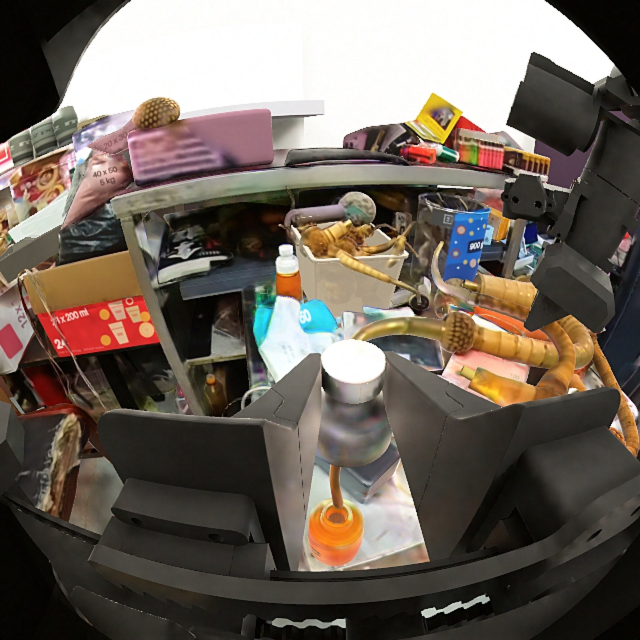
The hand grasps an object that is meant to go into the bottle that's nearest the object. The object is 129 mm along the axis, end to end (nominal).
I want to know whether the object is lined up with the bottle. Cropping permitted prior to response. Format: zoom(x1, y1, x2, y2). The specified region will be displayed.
zoom(290, 450, 390, 550)
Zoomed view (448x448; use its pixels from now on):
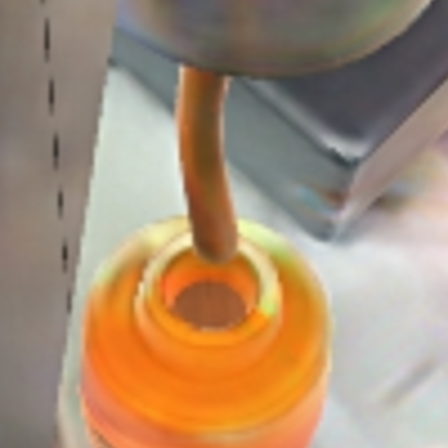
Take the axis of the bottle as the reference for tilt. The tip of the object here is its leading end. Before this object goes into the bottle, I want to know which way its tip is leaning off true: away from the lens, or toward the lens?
Toward the lens
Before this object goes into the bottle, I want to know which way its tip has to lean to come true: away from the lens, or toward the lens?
Away from the lens
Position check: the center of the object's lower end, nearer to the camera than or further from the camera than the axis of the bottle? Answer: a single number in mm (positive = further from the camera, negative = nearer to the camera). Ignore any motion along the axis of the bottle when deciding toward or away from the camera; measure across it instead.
2.2
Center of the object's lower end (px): (215, 245)
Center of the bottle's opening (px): (211, 285)
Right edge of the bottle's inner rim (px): (259, 288)
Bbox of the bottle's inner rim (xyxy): [162, 243, 259, 328]
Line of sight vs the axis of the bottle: 19°
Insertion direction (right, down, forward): [0.02, 0.81, 0.58]
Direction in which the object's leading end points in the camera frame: [0.01, 0.83, 0.56]
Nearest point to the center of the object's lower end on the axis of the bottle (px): (213, 259)
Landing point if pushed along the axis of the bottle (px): (213, 272)
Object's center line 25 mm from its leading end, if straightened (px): (221, 182)
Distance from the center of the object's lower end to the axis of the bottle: 2.2 mm
